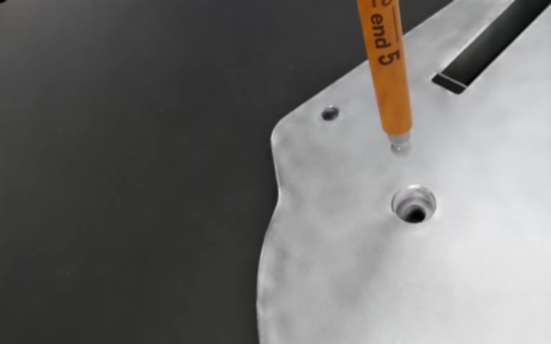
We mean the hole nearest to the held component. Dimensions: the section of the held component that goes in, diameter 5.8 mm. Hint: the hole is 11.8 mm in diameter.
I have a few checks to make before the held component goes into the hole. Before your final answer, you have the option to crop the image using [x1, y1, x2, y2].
[340, 60, 530, 250]
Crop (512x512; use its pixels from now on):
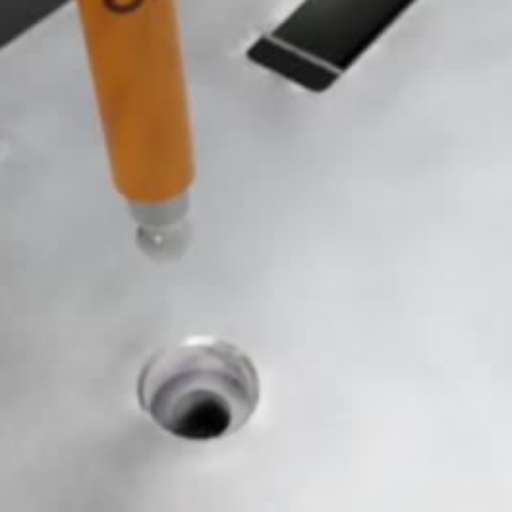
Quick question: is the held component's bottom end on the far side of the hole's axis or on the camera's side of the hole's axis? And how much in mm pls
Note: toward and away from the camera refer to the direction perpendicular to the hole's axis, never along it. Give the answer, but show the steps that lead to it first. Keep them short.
Bottom at (166, 248), hole at (197, 387)
Gap along the axis ≈ 21.0 mm
Pushed straight in, it lands at (181, 351)
Its miss has a component of 38.4 px away from the camera
Scale that way ≈ 7.88 px/mm
Offset = 38.4 / 7.88 = 4.9 mm
Final answer: 4.9 mm to the far side
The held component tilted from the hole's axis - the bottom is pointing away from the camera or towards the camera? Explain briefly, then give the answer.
If it were straight, the held component would be seen about 34° from end-on
It's seen about 39° from end-on
Its top leans 39 - 34 = 5° away from the camera, so its bottom points towards the camera
Final answer: towards
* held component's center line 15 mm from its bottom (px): (149, 146)
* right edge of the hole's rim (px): (254, 381)
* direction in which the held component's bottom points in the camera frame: [0.30, 0.59, 0.75]
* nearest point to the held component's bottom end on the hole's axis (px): (183, 287)
